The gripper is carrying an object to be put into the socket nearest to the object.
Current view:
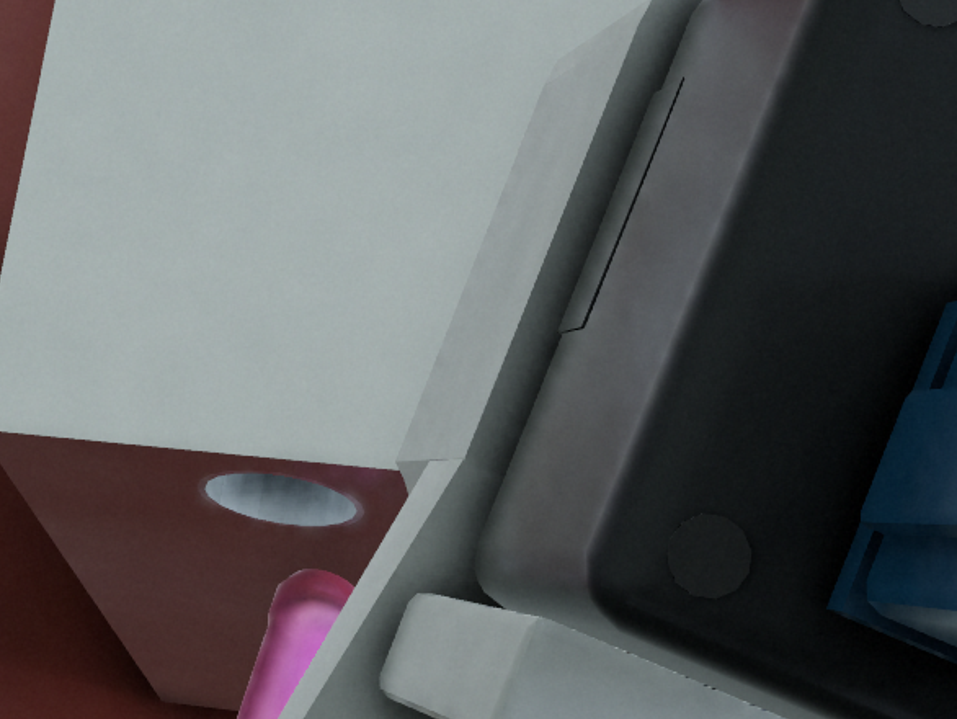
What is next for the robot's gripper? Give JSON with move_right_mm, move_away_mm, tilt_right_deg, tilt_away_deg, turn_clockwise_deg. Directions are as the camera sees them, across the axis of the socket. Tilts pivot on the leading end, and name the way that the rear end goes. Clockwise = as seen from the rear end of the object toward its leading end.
{"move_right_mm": -4.9, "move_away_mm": -1.9, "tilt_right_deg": 8, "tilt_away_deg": 13, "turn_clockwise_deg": 0}
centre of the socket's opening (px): (280, 499)
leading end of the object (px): (324, 589)
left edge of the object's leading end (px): (280, 575)
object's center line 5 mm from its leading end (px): (308, 638)
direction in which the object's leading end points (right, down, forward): [0.34, -0.76, 0.55]
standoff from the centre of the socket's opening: 6.6 mm
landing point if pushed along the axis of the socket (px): (335, 516)
